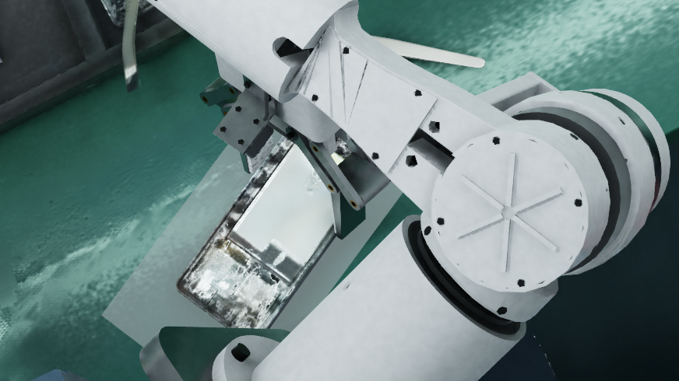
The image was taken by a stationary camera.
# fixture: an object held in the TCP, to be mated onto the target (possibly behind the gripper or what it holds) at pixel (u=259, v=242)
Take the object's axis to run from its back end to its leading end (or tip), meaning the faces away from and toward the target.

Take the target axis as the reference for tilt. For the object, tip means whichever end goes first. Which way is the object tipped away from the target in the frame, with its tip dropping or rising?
dropping
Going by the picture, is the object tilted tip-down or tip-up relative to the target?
tip-down
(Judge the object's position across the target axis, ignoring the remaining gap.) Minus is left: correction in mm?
-19 mm
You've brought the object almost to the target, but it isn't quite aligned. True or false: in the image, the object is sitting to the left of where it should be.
False
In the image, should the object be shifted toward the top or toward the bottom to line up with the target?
Toward the bottom
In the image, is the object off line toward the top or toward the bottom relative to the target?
Toward the top
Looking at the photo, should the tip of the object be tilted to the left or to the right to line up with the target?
To the left.
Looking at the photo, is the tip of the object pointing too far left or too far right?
It's pointing too far right.
